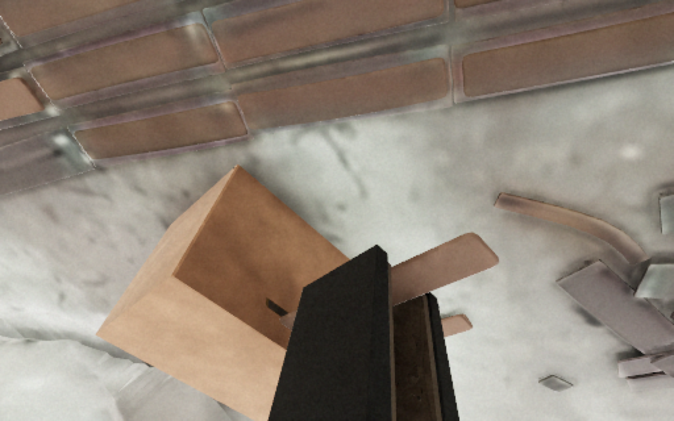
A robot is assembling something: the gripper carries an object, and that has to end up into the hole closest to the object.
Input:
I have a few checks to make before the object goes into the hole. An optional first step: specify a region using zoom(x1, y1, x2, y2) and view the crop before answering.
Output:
zoom(220, 280, 360, 420)
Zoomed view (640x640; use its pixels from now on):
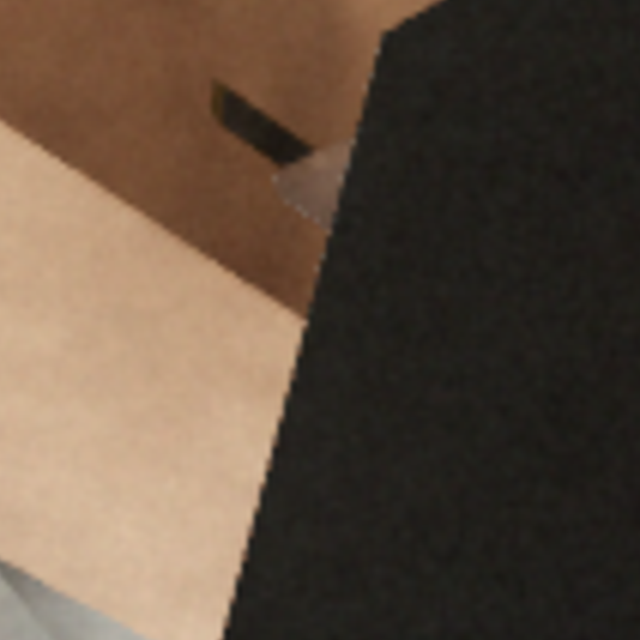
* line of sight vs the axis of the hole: 46°
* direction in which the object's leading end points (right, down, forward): [-0.72, 0.44, 0.54]
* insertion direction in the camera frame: [-0.72, 0.48, 0.50]
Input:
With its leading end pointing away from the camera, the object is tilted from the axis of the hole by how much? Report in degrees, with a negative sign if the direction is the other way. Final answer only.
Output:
+2
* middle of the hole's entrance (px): (295, 156)
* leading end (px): (328, 229)
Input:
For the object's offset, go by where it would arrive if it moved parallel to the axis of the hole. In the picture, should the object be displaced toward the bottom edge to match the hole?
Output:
No
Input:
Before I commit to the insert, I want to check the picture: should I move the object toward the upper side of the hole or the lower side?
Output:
Move it toward the upper side in the picture.
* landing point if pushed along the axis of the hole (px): (306, 240)
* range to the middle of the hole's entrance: 13.1 cm
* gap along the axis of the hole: 2 mm
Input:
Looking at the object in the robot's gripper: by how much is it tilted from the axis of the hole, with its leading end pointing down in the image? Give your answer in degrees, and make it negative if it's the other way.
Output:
-2
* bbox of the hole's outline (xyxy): [222, 87, 368, 213]
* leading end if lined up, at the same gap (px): (316, 145)
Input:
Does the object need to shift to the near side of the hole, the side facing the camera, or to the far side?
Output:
far
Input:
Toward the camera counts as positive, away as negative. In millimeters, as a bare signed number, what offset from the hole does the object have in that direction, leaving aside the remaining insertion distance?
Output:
2
